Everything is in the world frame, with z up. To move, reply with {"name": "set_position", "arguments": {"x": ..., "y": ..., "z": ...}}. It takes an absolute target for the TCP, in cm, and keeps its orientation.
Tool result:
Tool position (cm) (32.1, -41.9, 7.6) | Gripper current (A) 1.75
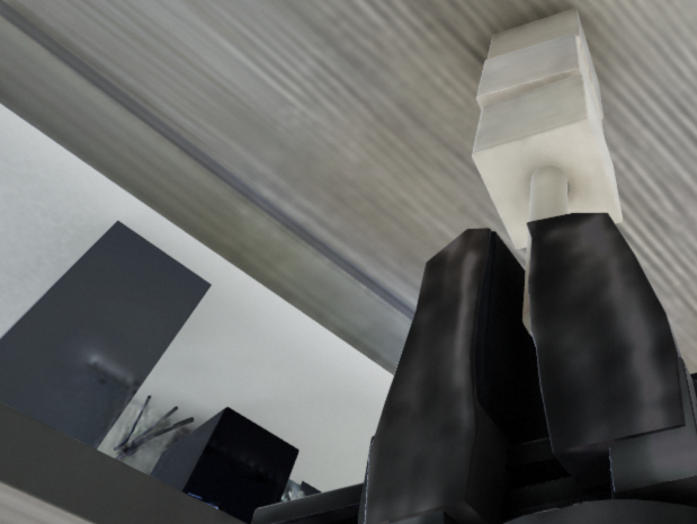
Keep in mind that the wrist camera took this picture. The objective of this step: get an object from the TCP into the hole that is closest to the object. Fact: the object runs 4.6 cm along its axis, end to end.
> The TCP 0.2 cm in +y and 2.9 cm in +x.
{"name": "set_position", "arguments": {"x": 35.0, "y": -41.7, "z": 7.6}}
